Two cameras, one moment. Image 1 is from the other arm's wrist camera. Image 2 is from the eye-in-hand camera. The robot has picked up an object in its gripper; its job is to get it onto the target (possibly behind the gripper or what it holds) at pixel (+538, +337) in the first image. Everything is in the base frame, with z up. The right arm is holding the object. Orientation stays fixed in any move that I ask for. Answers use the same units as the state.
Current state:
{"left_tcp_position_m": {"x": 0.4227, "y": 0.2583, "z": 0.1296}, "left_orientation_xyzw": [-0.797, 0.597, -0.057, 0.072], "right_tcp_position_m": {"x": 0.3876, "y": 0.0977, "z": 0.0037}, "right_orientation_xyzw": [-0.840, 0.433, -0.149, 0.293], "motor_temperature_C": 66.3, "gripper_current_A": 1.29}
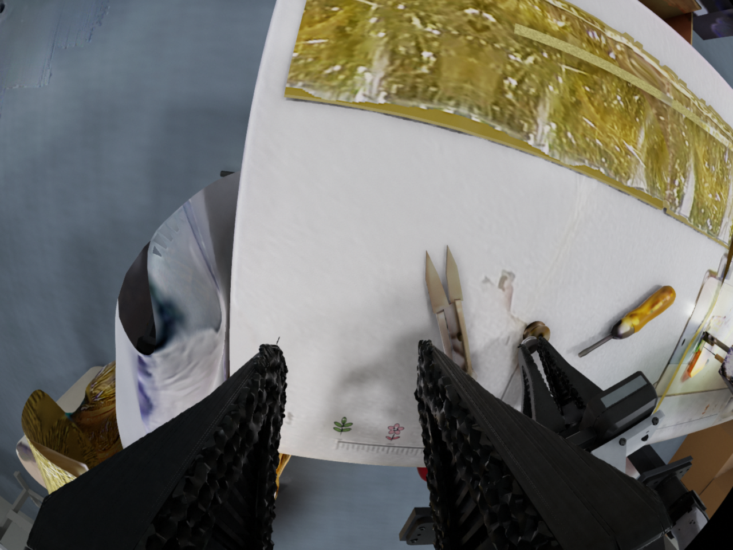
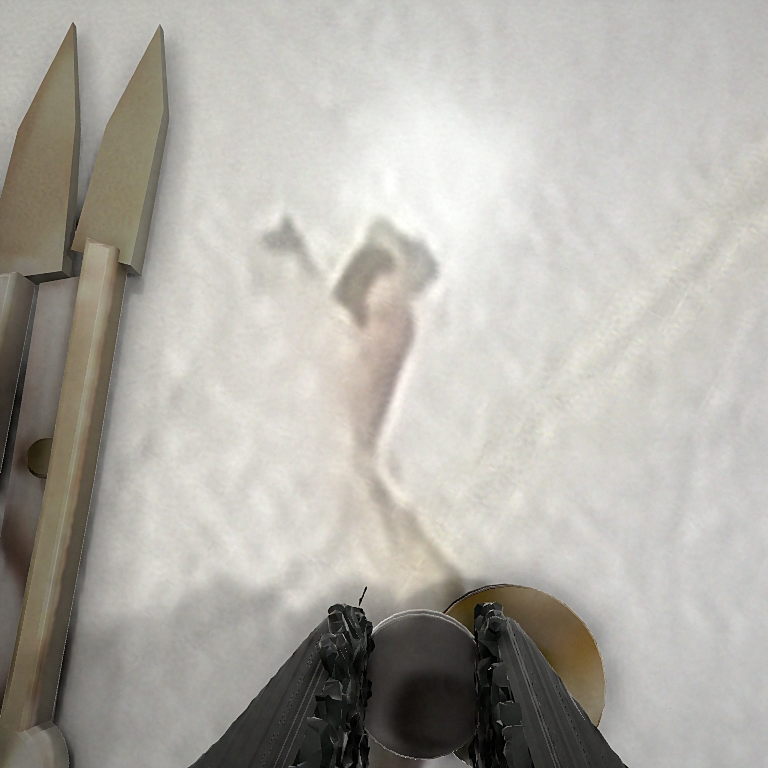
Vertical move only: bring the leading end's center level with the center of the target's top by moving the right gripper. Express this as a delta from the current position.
{"x": 0.0000, "y": 0.0000, "z": -0.0030}
